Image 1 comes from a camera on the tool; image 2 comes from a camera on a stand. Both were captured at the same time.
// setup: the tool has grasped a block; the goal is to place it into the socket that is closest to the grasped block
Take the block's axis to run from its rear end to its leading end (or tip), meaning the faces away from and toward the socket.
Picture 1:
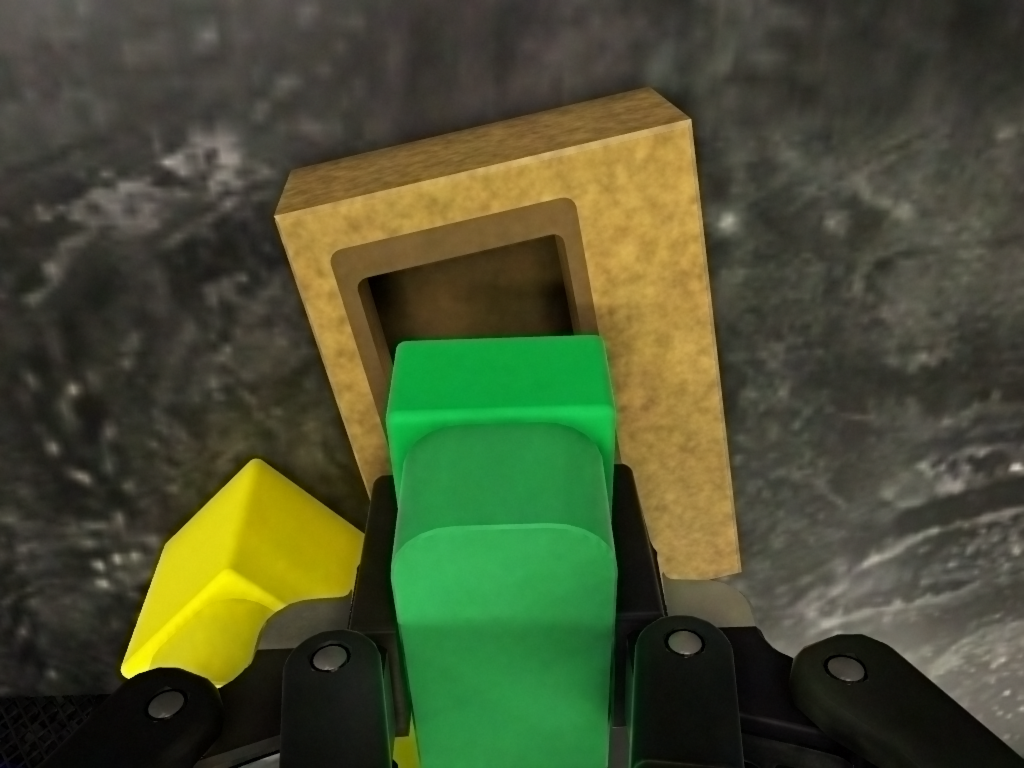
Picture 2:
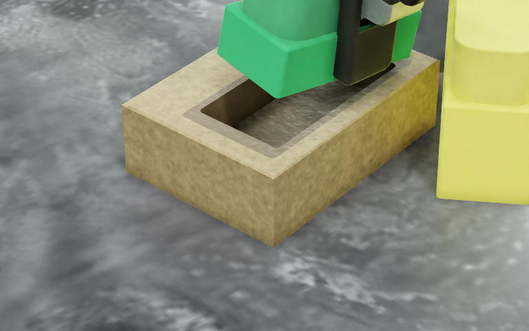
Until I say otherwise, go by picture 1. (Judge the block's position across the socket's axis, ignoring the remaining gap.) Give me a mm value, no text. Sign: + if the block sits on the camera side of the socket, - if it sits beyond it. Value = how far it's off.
-6.4
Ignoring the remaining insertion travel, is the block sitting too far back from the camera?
Yes.
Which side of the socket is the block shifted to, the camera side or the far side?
The far side, 6.4 mm.
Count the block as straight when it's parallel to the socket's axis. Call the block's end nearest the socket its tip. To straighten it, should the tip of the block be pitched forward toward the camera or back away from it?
The tip should be pitched back away from the camera.
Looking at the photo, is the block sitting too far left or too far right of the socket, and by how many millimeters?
Too far left, 1.1 mm
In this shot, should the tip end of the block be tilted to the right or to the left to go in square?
It should be tilted to the left.
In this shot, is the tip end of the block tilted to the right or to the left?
It's tilted to the right.
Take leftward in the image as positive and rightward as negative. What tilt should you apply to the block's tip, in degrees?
7°
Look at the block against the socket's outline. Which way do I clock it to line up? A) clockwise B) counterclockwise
B
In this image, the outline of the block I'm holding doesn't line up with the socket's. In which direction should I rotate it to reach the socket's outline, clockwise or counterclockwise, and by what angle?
Counterclockwise, 9°.
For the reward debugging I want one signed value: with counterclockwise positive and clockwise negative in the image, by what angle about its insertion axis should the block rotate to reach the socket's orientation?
9°
